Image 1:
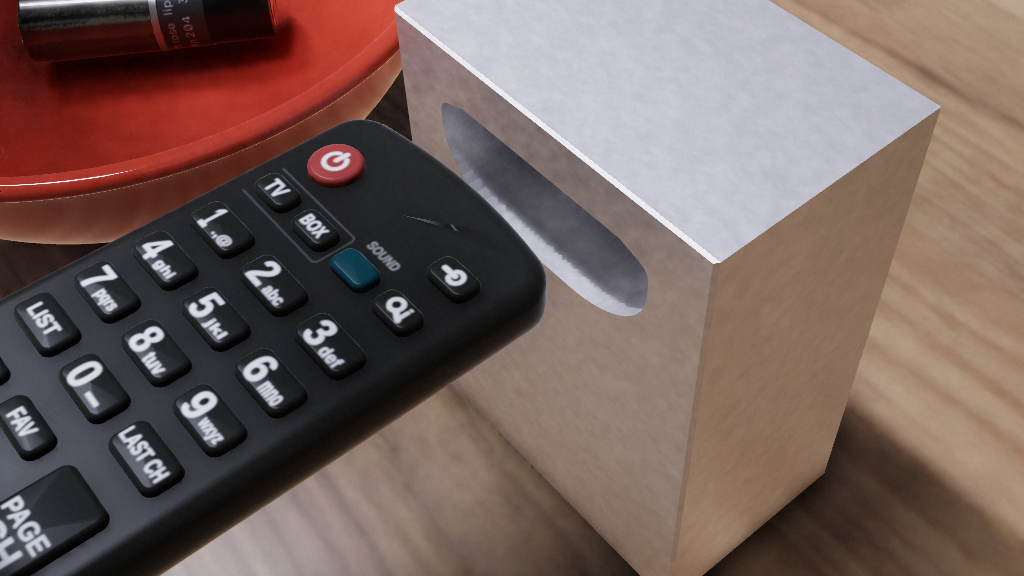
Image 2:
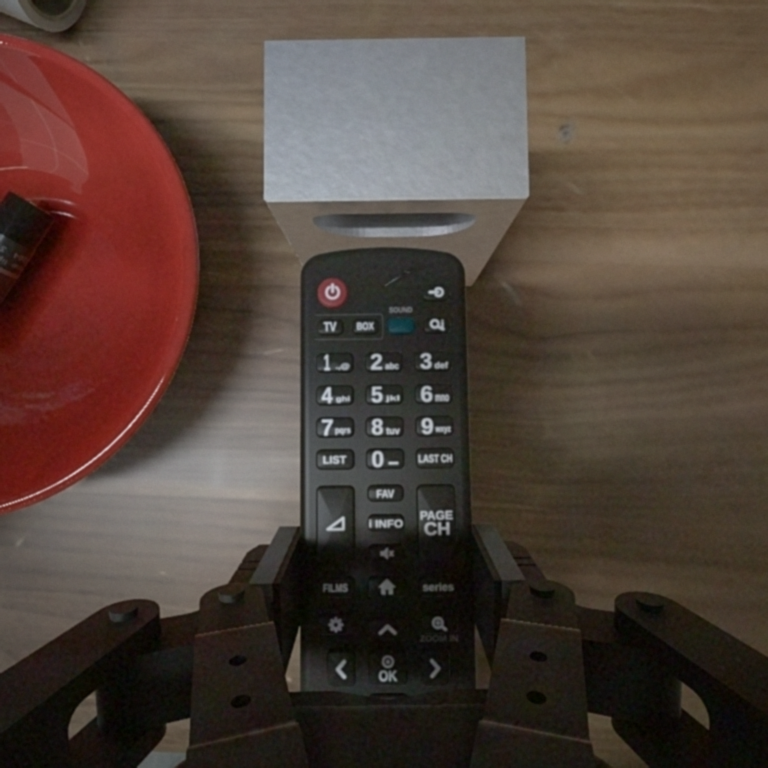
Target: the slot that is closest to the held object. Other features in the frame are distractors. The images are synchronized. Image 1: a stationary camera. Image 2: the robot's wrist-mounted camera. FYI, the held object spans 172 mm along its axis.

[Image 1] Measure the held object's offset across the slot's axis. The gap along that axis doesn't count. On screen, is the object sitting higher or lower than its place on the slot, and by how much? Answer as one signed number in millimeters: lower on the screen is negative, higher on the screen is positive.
+6.2 mm
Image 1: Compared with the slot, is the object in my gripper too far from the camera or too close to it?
It's too close to the camera.
